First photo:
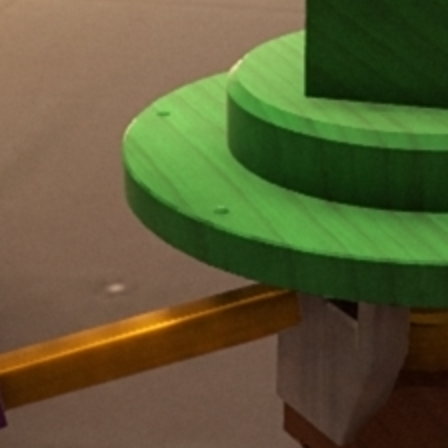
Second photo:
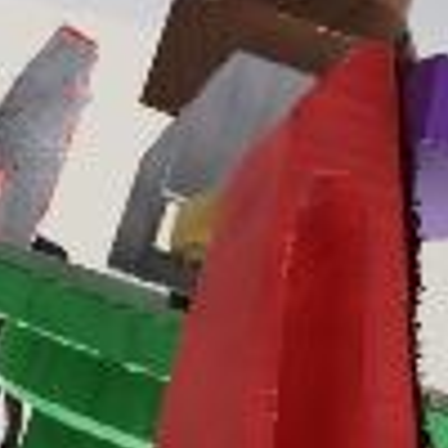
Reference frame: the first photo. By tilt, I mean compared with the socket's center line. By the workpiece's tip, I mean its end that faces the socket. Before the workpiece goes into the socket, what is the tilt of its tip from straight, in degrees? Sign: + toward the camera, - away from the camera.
+18°
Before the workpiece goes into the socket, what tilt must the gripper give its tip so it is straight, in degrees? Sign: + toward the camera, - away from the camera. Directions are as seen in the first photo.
-18°
